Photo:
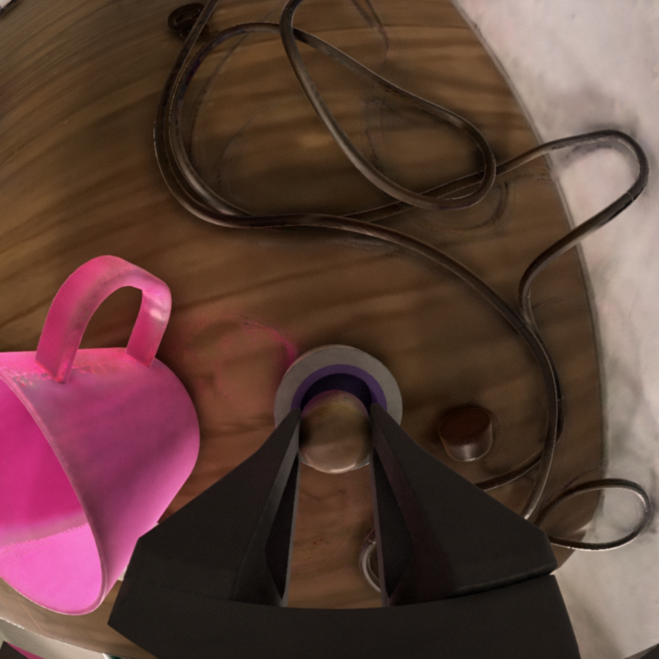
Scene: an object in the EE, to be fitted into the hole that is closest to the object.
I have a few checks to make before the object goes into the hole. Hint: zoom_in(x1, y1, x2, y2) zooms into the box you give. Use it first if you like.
zoom_in(270, 330, 420, 480)
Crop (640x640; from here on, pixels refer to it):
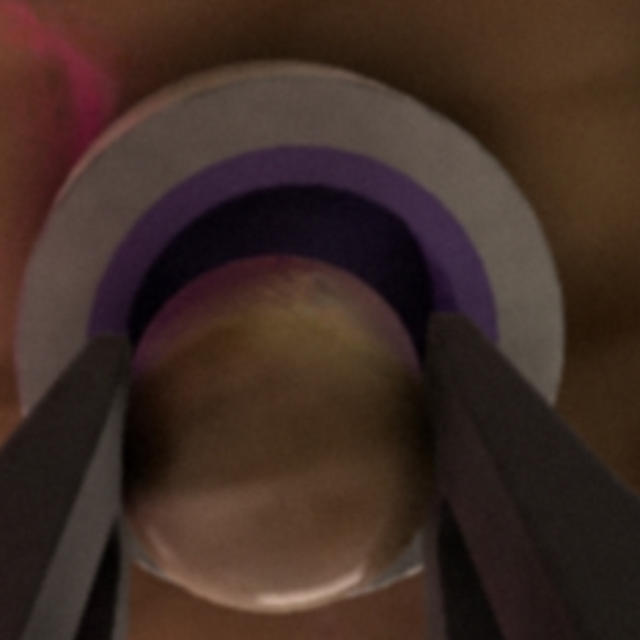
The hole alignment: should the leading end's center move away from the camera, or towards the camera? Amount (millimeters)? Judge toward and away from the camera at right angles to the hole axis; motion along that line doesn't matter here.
Towards, 2 mm
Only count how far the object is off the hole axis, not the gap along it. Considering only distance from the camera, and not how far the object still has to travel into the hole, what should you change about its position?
Move it closer to the camera
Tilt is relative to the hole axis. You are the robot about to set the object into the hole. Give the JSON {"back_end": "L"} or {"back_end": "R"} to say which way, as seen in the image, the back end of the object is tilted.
{"back_end": "L"}
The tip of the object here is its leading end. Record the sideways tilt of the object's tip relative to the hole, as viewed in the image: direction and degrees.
Right, 4°
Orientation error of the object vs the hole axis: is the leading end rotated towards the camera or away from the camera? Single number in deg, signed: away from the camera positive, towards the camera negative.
-1
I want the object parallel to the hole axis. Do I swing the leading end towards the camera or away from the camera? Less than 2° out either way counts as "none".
none
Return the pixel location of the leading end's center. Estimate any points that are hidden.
(273, 393)
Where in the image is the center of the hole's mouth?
(293, 353)
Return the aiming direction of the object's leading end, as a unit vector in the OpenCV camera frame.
[0.00, -0.05, 1.00]
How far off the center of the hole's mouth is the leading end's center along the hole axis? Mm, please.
2 mm
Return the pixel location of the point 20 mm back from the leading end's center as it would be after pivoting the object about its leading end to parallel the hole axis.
(292, 466)
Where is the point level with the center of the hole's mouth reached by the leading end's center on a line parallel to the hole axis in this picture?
(271, 385)
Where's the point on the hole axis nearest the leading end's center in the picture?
(296, 360)
